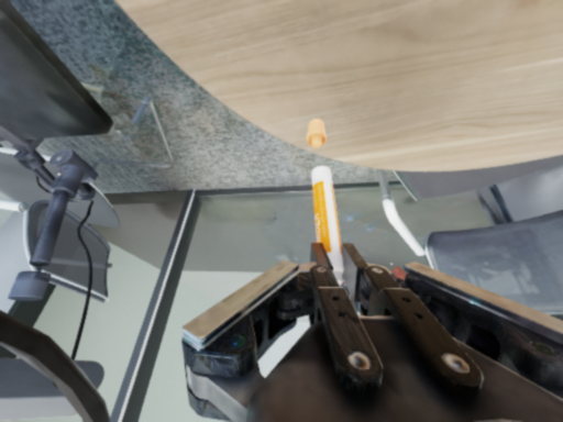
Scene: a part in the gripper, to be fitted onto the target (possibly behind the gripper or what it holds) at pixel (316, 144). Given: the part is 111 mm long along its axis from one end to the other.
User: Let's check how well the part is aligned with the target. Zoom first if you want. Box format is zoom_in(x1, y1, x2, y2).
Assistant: zoom_in(250, 100, 360, 210)
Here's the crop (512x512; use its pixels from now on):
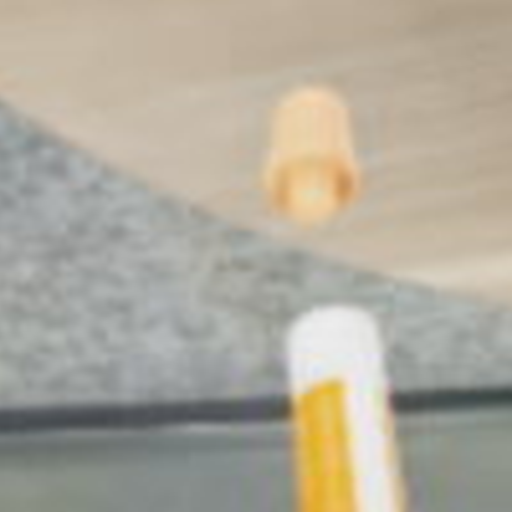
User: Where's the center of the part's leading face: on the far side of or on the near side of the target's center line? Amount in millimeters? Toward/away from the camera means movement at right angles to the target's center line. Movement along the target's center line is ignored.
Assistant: Far side, 2 mm
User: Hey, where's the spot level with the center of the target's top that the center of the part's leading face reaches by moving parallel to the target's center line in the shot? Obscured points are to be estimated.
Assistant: [329, 213]
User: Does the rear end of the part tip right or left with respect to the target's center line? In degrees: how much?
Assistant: Right, 4 deg
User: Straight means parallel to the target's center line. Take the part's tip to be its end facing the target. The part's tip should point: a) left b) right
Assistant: b
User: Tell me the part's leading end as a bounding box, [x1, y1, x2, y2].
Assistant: [288, 305, 377, 366]
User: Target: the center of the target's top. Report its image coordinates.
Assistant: [312, 207]
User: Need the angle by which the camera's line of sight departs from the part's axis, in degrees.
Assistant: 48 deg
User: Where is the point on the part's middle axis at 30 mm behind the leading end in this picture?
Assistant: [347, 463]
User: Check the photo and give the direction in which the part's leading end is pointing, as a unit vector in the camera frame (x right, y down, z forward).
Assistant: [0.01, -0.84, 0.54]
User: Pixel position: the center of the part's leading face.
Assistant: [332, 336]
